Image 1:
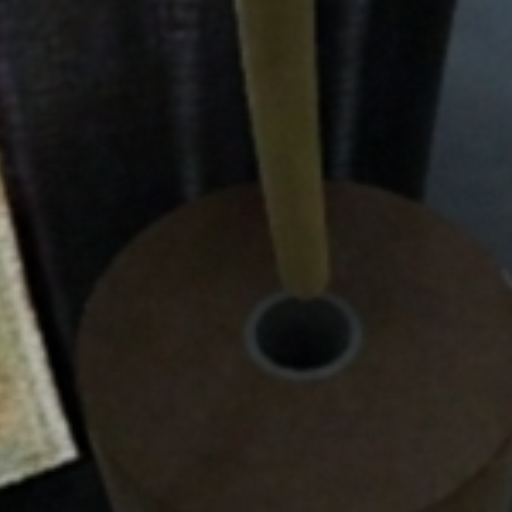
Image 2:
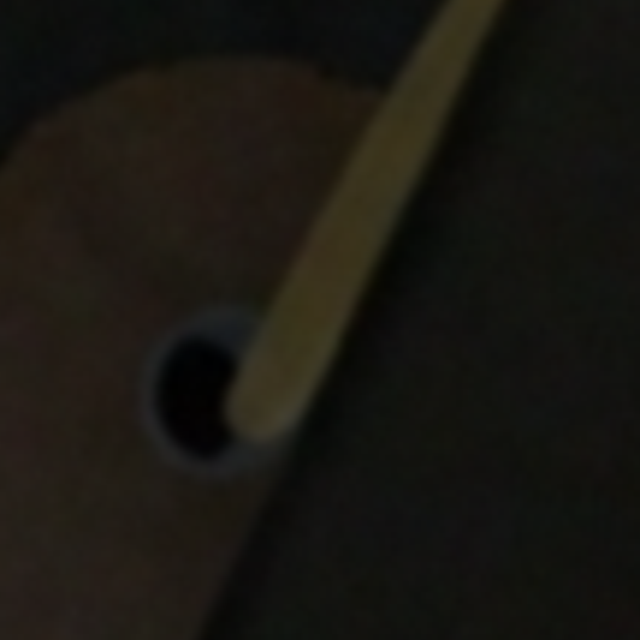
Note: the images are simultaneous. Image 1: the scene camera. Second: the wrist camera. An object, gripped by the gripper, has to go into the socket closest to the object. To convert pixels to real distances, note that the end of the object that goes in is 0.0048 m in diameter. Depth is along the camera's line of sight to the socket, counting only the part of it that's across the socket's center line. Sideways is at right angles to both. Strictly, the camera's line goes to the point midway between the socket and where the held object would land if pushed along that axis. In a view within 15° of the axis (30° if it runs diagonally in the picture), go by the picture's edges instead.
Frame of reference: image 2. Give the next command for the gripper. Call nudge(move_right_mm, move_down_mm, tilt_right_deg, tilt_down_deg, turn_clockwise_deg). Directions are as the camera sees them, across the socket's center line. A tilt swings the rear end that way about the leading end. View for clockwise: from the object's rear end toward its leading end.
nudge(-1.7, -1.0, 0, 6, 0)
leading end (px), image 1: [306, 285]
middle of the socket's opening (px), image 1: [303, 332]
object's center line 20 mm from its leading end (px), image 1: [280, 72]
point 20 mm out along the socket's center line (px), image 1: [303, 122]
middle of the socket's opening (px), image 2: [223, 391]
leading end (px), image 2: [257, 409]
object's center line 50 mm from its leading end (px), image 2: [354, 273]
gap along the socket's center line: 3.1 mm
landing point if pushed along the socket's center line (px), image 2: [252, 410]
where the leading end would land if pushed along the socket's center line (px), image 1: [307, 313]
